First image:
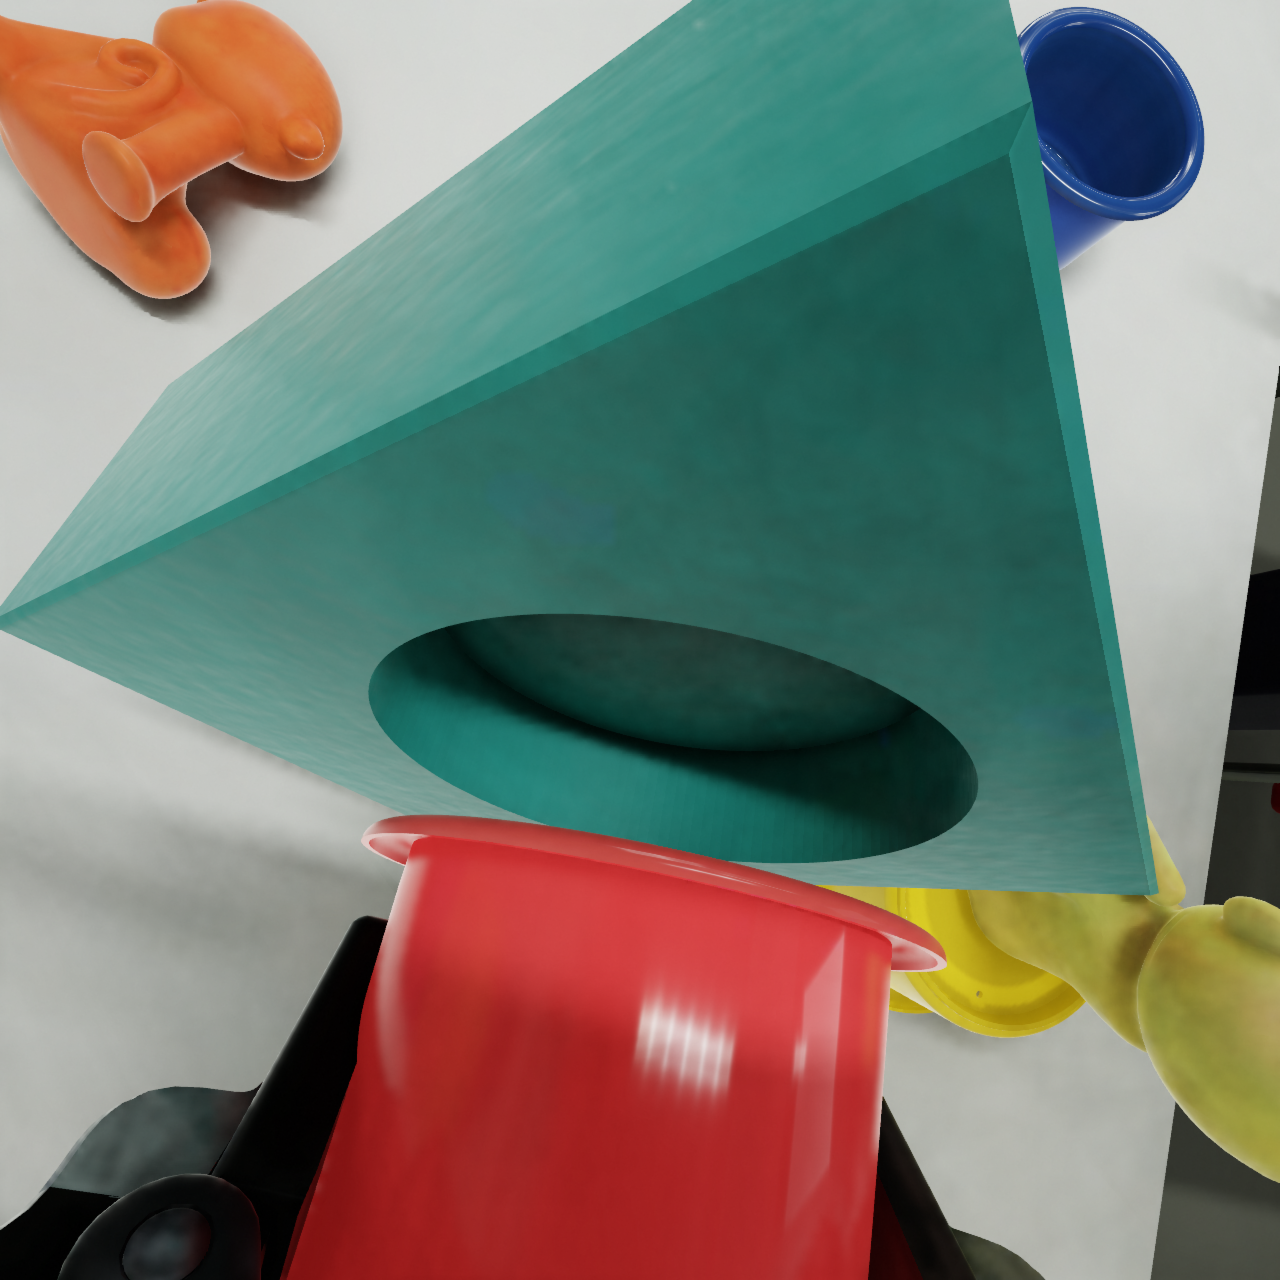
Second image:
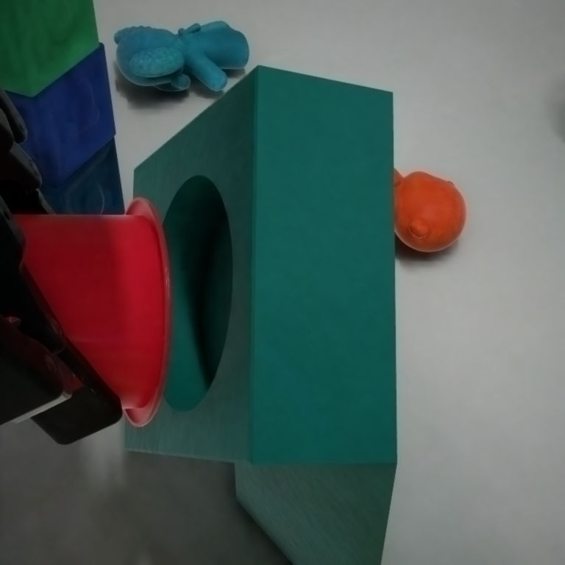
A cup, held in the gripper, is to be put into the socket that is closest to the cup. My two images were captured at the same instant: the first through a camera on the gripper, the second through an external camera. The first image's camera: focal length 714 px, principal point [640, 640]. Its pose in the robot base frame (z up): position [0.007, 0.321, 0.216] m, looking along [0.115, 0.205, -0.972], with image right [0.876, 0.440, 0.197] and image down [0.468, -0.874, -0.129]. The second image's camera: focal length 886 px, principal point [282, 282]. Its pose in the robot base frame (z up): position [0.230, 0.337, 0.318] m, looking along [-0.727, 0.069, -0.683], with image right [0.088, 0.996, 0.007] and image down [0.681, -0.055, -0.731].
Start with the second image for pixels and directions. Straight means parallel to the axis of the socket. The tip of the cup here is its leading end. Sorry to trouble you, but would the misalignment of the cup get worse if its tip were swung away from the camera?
No
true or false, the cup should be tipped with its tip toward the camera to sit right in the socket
false
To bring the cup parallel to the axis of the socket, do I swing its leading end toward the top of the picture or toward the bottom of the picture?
down
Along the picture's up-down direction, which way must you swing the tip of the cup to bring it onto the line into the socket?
Downward
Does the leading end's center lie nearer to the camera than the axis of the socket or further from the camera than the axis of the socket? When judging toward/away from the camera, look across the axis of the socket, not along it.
further
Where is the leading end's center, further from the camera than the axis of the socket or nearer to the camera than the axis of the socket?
further
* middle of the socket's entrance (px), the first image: [659, 776]
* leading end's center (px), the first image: [647, 888]
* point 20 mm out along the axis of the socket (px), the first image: [631, 941]
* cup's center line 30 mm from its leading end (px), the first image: [594, 1170]
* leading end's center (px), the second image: [144, 311]
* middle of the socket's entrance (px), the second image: [186, 293]
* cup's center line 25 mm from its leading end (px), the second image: [61, 311]
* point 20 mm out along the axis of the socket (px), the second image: [124, 288]
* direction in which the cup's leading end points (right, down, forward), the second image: [0.92, 0.01, 0.38]
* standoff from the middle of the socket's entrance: 12 mm
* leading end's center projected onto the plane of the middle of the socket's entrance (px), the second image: [182, 313]
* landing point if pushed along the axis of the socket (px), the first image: [662, 795]
